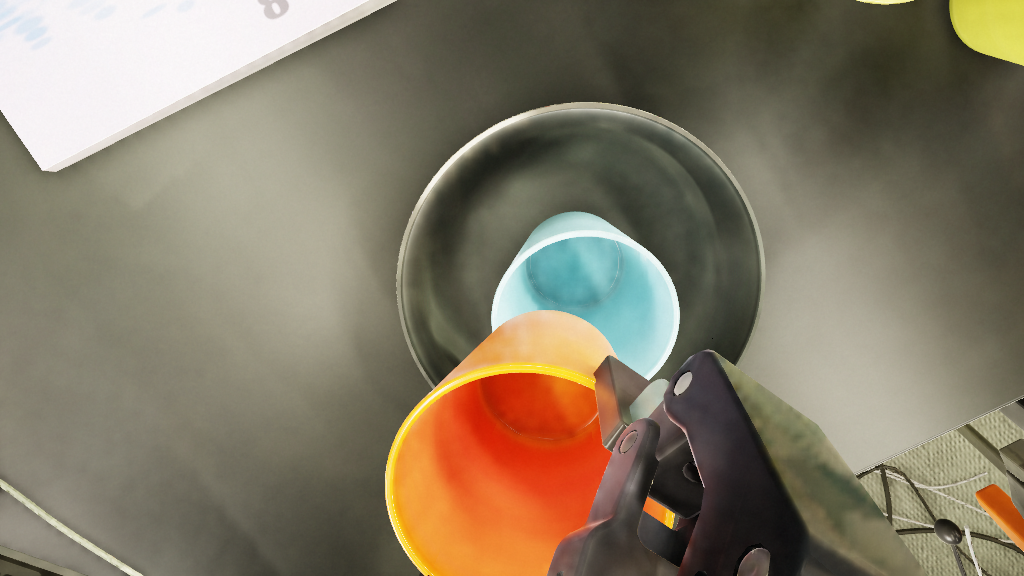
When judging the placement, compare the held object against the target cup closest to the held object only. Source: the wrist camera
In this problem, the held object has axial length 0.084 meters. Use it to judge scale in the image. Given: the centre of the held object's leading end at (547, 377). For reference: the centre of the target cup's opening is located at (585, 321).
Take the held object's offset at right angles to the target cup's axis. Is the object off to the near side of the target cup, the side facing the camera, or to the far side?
far

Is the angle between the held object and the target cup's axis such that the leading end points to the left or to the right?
right

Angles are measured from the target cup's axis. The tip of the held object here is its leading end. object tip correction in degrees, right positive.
-4

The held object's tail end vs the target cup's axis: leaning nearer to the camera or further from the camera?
nearer

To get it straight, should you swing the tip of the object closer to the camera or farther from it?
closer

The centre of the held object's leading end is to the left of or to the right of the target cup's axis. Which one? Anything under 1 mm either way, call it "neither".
left

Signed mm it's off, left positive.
17.3 mm

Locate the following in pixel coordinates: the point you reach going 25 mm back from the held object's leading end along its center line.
(542, 405)

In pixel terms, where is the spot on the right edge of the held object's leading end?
(619, 372)

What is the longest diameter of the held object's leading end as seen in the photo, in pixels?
143

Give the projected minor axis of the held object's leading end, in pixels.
132

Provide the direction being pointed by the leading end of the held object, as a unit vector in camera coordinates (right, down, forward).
[0.11, -0.27, 0.96]

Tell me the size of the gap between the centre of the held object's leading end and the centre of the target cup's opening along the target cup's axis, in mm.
30.4

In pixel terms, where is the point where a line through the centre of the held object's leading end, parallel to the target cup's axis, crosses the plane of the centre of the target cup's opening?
(545, 344)
